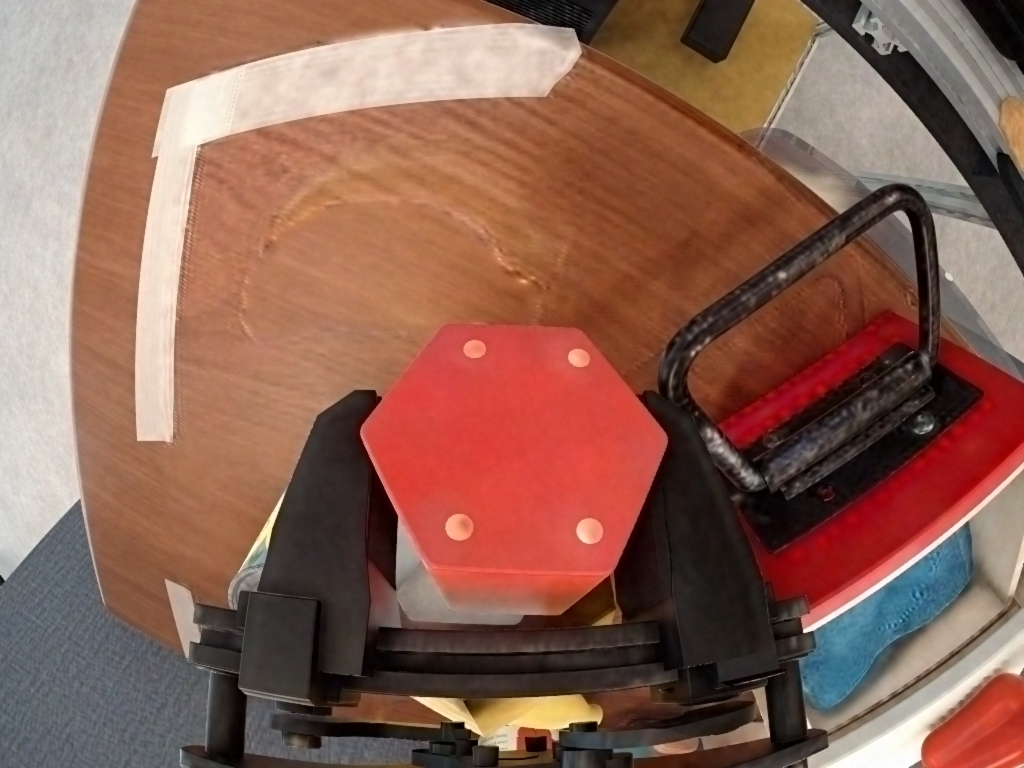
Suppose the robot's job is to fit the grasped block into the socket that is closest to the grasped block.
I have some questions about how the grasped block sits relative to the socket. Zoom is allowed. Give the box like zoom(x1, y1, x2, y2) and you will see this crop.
zoom(340, 200, 860, 720)
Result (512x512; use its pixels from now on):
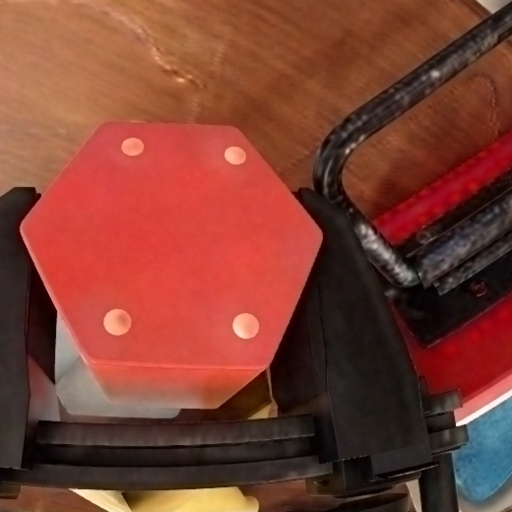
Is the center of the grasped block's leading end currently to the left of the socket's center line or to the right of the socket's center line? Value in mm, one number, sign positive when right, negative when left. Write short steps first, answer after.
Leading end at (162, 320), socket at (123, 340)
Gap along the axis ≈ 8.5 mm
Pushed straight in, it lands at (164, 341)
Its miss has a component of 40.0 px right
Scale that way ≈ 4.53 px/mm
Offset = 40.0 / 4.53 = 8.8 mm
=> 8.8
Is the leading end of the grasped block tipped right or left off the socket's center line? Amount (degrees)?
left, 3 degrees
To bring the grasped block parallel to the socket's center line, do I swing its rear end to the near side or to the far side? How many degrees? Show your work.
If it were straight, the grasped block would be seen about 35° from end-on
It's seen about 17° from end-on
Its rear end leans 35 - 17 = 18° to the near side, so its leading end points to the far side
=> far side, 18 degrees
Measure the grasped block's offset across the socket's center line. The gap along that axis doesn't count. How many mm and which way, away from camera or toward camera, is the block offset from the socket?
2.0 mm toward the camera.
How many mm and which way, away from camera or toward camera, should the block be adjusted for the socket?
2.0 mm away from the camera.
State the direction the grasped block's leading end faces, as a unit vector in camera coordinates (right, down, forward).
[-0.06, 0.56, 0.83]
